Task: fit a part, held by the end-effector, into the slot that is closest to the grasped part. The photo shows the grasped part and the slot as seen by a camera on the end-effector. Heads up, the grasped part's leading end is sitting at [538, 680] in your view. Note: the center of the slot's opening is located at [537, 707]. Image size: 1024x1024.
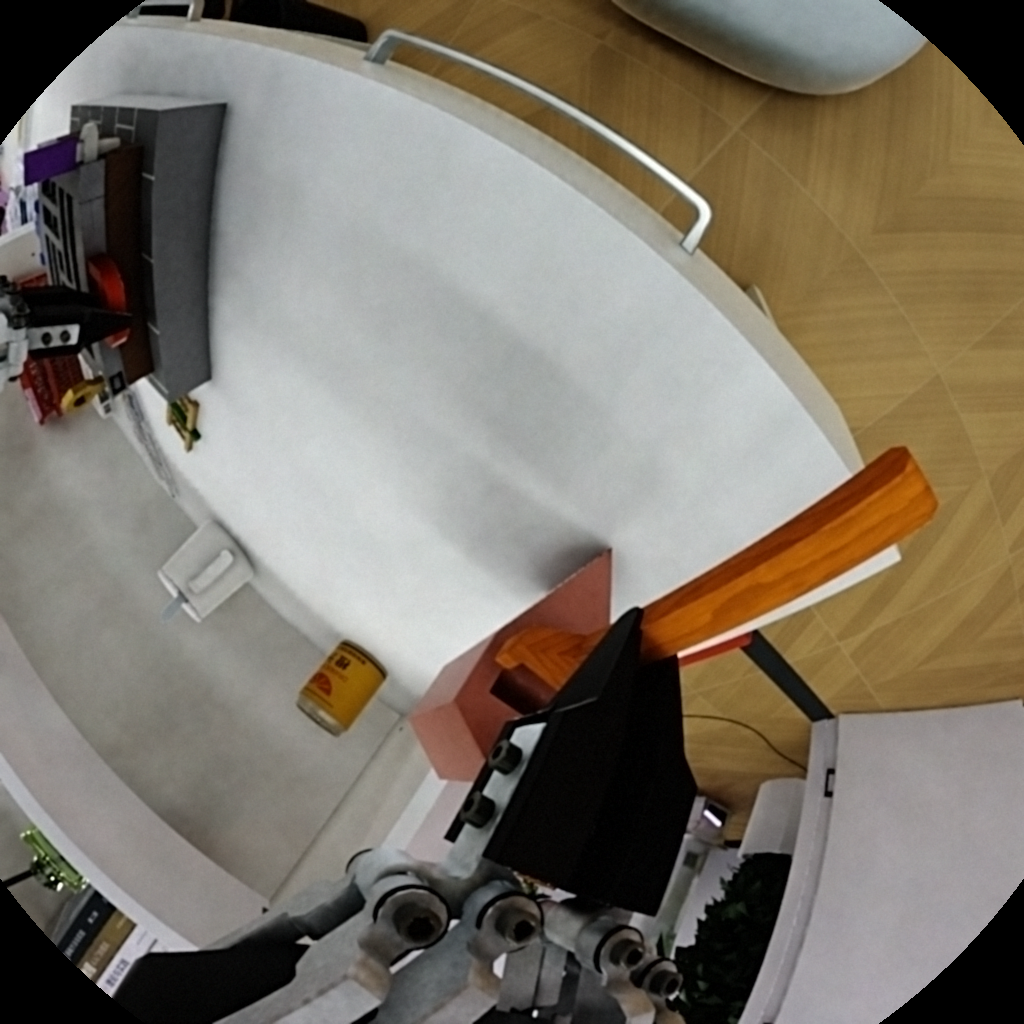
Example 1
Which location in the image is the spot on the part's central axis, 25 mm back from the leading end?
[586, 661]

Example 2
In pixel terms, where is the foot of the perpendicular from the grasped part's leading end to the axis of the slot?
[549, 704]

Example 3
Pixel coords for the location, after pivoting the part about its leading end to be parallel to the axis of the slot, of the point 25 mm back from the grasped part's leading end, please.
[586, 660]

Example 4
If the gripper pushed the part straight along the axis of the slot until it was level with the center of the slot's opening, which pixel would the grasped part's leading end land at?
[526, 685]

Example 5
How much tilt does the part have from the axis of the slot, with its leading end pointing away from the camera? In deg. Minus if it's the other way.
1

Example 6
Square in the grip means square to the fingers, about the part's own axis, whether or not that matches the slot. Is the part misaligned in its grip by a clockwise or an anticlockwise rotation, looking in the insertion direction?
Clockwise

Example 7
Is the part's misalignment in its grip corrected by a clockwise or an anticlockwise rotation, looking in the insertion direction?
Anticlockwise

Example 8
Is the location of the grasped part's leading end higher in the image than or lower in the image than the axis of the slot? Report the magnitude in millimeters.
8.1 mm higher

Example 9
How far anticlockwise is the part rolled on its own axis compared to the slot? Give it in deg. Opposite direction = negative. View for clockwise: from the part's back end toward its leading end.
-4

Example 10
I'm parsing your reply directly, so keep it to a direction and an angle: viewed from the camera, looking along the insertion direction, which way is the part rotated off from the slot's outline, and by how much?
clockwise 4°

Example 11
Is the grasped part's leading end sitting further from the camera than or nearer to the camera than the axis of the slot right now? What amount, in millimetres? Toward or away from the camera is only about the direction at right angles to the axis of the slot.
1.0 mm nearer
